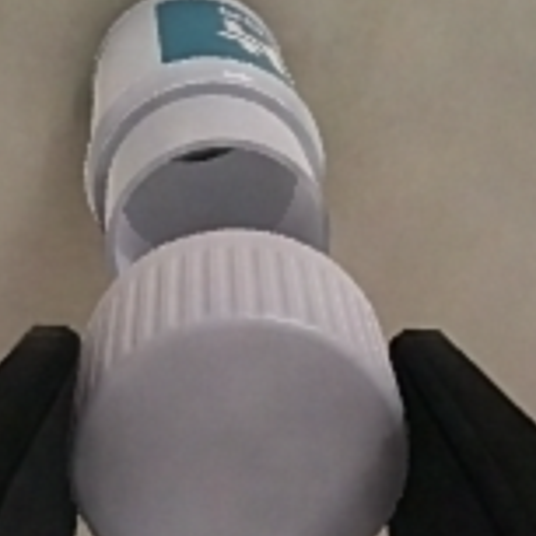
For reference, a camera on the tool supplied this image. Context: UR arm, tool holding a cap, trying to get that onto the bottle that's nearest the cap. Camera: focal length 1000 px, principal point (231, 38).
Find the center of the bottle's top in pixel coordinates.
(219, 243)
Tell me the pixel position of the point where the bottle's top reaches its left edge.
(106, 264)
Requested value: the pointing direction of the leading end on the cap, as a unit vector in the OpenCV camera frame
[-0.04, -0.28, 0.96]
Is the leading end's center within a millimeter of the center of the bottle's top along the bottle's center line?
no
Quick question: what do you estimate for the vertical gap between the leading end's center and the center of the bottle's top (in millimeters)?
19.6 mm
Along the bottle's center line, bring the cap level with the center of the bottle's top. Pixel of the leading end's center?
(217, 277)
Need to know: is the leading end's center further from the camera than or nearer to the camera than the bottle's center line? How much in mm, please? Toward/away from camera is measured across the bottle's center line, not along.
further, 5.1 mm
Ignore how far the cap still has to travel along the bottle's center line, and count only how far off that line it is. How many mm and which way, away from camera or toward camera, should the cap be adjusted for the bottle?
5.1 mm toward the camera.
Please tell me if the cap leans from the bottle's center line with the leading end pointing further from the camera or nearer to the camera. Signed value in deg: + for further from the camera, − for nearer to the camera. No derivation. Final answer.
1
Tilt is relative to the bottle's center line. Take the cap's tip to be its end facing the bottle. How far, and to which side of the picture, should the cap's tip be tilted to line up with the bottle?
4° to the left
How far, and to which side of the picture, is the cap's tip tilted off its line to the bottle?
4° to the right
